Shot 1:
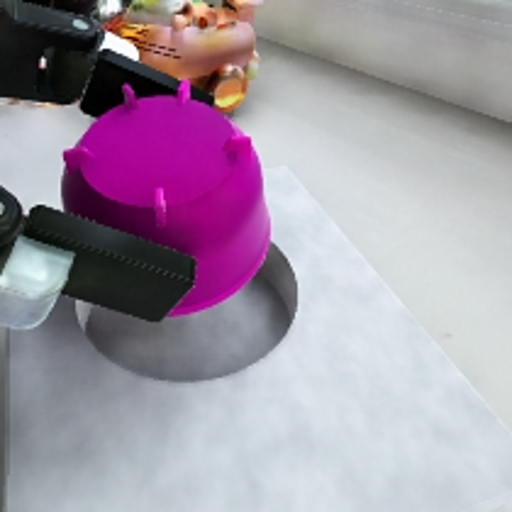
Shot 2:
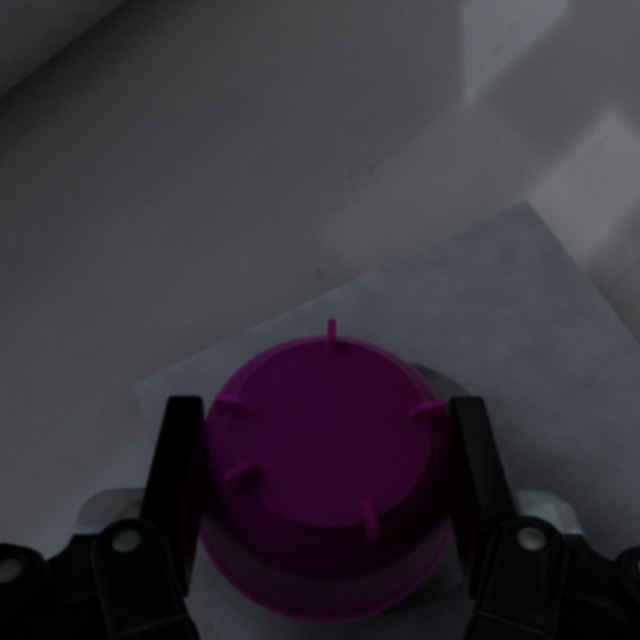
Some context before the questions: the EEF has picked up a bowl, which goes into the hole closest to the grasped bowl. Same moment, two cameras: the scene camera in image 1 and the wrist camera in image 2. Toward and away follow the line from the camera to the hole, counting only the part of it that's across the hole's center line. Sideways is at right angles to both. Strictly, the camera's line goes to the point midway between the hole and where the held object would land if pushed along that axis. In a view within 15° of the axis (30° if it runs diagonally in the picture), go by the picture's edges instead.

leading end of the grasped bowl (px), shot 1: (167, 223)
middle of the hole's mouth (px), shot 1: (187, 282)
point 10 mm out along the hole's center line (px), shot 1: (186, 257)
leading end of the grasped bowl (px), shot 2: (324, 485)
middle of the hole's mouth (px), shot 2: (373, 476)
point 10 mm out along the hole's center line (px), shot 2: (367, 461)
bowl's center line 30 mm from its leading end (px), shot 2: (329, 431)
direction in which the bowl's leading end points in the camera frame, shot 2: [-0.03, 0.54, 0.84]
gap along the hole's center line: 13.6 mm
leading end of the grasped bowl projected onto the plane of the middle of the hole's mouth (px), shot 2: (334, 504)
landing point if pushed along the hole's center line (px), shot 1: (169, 258)

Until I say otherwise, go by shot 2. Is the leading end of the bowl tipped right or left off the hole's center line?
left

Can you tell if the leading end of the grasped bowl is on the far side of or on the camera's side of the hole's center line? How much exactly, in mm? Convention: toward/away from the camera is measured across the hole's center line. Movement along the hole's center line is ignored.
camera's side, 2.4 mm

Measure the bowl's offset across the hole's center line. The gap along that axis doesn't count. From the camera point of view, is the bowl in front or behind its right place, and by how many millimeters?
In front, 2.4 mm

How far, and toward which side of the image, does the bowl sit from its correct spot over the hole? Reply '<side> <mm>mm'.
left 11.3mm

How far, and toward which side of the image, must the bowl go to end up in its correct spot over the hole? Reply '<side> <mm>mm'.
right 11.3mm

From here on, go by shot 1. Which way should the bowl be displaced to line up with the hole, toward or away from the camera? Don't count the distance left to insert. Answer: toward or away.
toward

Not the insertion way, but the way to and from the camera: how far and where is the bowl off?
10.5 mm too far from the camera

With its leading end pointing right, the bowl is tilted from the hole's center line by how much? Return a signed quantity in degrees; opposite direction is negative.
2

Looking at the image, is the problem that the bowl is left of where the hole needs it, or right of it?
It's left of it.

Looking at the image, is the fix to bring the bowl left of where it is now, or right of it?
The fix is to bring it right.
